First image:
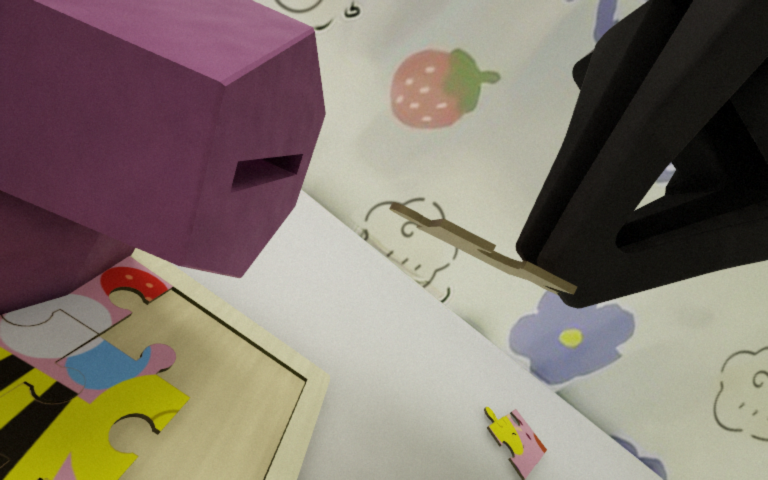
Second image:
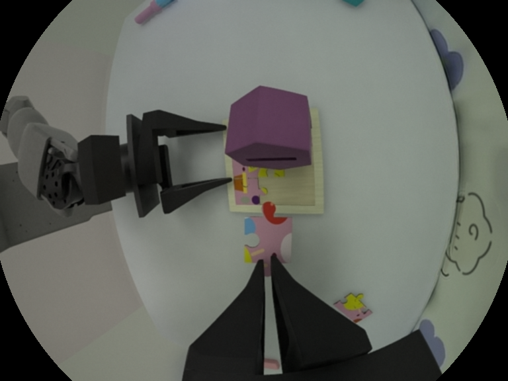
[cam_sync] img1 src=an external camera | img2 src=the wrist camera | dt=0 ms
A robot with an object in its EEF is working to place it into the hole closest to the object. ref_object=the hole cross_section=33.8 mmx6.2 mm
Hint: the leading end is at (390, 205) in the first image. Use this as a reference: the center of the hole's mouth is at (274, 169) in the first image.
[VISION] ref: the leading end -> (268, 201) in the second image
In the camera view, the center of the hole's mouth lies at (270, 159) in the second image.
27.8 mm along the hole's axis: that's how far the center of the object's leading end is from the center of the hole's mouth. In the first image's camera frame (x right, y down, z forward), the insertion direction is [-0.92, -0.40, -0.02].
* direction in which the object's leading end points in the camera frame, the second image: [0.00, -1.00, 0.07]
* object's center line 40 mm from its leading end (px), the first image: (538, 280)
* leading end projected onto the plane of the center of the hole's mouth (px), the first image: (279, 156)
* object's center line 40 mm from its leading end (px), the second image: (268, 264)
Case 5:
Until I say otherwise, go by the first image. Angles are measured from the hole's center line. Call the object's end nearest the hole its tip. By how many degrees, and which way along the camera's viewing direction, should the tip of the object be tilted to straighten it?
4° away from the camera
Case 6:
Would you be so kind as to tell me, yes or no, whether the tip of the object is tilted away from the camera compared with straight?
No
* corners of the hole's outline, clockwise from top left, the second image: (245, 158), (295, 157), (296, 160), (248, 161)
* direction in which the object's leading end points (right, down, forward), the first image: [-0.89, -0.44, -0.09]
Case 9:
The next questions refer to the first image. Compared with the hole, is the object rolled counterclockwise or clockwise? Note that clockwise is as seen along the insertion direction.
clockwise
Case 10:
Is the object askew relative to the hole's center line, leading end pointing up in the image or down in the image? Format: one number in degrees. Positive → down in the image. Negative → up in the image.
-3
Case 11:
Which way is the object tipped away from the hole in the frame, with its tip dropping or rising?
rising
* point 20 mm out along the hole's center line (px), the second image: (269, 189)
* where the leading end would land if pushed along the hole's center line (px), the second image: (270, 157)
